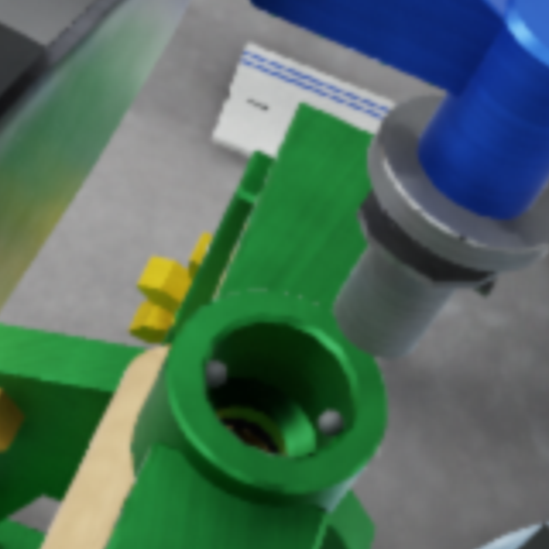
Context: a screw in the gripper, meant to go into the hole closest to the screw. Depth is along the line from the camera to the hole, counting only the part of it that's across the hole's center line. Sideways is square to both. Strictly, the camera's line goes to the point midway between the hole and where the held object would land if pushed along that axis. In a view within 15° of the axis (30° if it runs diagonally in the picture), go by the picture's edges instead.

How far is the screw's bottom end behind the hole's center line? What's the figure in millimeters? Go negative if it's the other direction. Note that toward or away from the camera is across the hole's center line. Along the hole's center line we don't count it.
7
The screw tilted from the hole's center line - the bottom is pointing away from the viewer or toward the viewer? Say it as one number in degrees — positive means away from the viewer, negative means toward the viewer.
-4
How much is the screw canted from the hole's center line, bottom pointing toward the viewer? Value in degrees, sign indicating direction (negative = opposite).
4
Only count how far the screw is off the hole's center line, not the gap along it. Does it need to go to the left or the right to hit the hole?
left
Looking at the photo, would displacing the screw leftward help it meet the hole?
Yes
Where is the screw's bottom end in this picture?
(372, 326)
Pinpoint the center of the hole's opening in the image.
(281, 383)
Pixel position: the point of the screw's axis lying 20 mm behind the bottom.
(438, 226)
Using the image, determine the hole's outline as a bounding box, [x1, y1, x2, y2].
[205, 317, 354, 453]
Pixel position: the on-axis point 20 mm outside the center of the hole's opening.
(335, 296)
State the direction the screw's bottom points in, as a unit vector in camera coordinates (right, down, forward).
[-0.42, 0.67, 0.61]
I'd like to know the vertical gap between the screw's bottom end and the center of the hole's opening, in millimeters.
11
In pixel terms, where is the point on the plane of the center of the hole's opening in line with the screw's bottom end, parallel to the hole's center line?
(343, 370)
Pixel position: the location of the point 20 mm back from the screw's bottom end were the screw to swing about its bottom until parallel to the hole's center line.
(435, 233)
